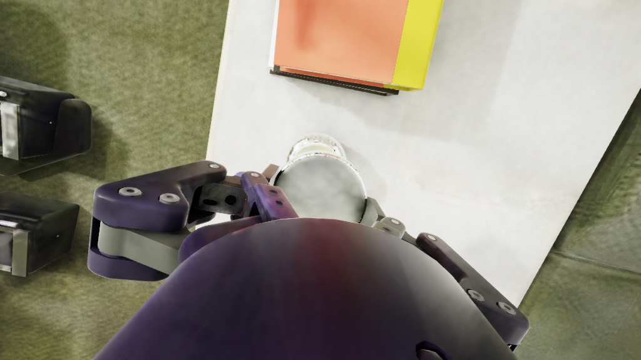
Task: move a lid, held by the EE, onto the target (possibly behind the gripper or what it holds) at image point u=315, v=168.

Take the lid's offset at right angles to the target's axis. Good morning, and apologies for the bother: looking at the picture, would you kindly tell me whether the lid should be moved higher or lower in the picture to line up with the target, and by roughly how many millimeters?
Lower, by 12 mm
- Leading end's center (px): (318, 195)
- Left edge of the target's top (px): (290, 168)
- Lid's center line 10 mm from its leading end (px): (318, 200)
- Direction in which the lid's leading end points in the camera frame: [0.00, -0.25, 0.97]
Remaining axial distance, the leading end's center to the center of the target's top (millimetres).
Hard to tell from nearly end-on: probably 126 to 158 mm. A side view would settle it.
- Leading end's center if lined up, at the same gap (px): (313, 212)
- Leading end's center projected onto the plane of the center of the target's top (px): (318, 158)
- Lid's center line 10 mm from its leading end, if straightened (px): (318, 200)
